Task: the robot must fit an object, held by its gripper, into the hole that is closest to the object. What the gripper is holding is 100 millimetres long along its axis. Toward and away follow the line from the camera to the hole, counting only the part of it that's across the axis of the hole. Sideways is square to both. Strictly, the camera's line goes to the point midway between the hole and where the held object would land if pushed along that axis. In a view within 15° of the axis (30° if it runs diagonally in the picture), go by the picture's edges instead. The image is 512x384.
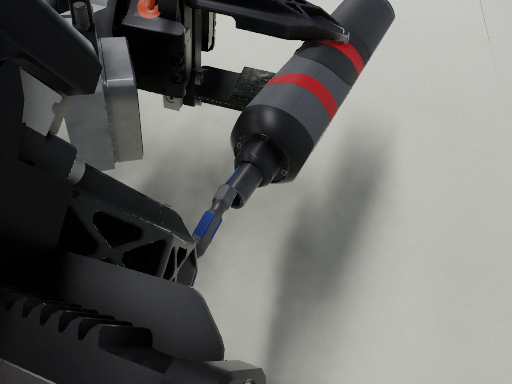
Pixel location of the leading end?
[229, 189]
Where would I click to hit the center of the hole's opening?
[231, 198]
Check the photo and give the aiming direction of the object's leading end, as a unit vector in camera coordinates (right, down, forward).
[0.39, -0.75, 0.53]
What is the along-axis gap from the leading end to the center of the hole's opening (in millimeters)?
0
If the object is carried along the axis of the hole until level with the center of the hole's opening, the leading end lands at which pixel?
[229, 188]
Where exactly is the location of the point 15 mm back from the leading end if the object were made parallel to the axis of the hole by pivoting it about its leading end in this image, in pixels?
[207, 217]
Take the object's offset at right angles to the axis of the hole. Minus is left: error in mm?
-3 mm
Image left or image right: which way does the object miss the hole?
Image left
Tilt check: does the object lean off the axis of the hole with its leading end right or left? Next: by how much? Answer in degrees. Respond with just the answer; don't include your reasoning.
7° left
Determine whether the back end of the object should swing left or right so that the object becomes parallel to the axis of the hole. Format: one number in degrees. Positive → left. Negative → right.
+7
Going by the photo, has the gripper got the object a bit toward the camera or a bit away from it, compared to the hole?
A bit toward the camera, 4 mm.
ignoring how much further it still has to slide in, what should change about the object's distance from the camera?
make it farther
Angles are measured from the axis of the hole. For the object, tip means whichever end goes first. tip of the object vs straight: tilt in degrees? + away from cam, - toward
-8°
